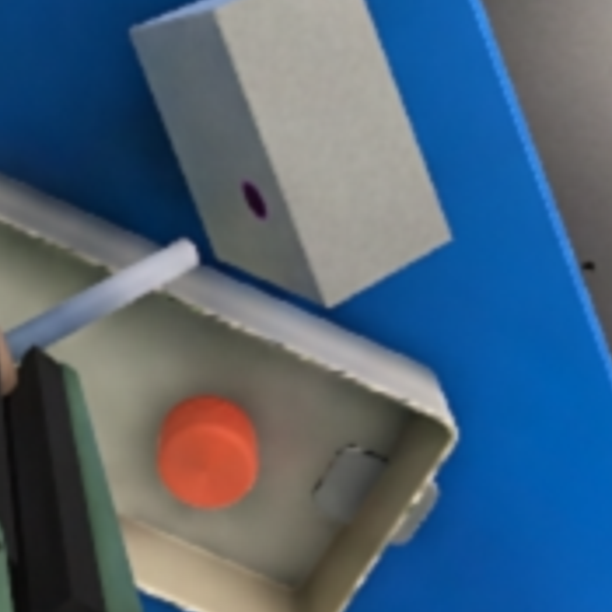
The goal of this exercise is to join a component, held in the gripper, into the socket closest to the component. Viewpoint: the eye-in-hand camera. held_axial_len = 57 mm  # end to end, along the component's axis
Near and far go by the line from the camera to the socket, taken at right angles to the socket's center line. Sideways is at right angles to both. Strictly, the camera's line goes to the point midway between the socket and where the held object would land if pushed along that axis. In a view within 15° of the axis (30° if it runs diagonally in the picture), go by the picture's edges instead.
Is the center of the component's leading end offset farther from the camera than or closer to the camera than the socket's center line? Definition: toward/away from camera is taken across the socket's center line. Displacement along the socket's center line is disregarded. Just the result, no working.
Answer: Farther
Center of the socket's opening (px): [254, 200]
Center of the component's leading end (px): [193, 250]
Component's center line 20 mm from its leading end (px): [105, 295]
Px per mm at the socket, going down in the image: 5.1
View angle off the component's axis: 75°
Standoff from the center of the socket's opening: 13.2 mm
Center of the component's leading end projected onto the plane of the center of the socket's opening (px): [248, 222]
